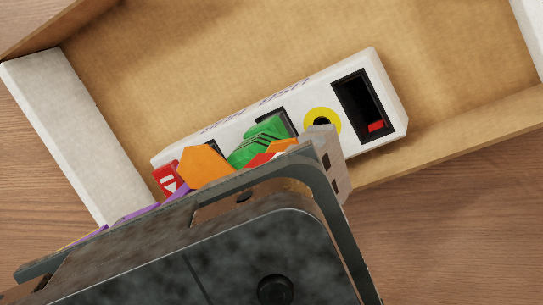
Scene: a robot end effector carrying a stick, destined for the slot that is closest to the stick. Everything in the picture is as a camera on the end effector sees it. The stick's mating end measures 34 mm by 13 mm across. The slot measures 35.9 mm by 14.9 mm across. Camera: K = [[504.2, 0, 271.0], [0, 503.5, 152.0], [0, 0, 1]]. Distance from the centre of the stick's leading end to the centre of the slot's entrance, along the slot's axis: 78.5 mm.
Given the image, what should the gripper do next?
Swing the stick's rear end 8 degrees right and 11 degrees to the near side, pivoting on its leading end. Twist it 14 degrees counterclockwise, as seen from its rear end. Move the stick 3.7 mm right. Then guide it straight in.
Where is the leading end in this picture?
[332, 156]
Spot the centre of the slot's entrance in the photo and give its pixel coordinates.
[362, 107]
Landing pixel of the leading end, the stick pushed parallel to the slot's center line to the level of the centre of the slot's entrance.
[357, 104]
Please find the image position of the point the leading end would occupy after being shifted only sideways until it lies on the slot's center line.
[339, 160]
